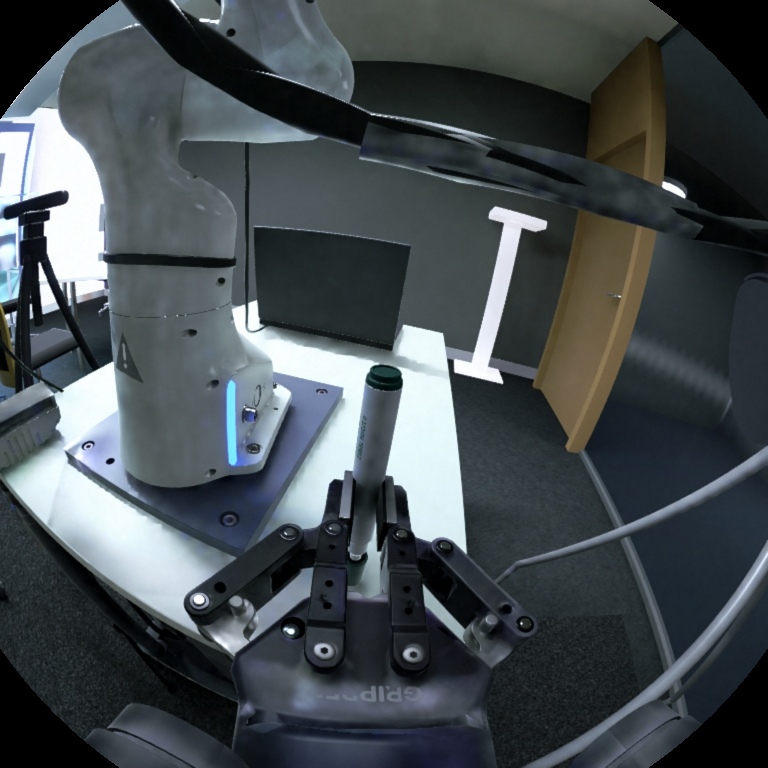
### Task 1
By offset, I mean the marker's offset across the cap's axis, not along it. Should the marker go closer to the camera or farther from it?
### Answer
Farther
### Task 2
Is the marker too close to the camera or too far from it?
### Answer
Too close
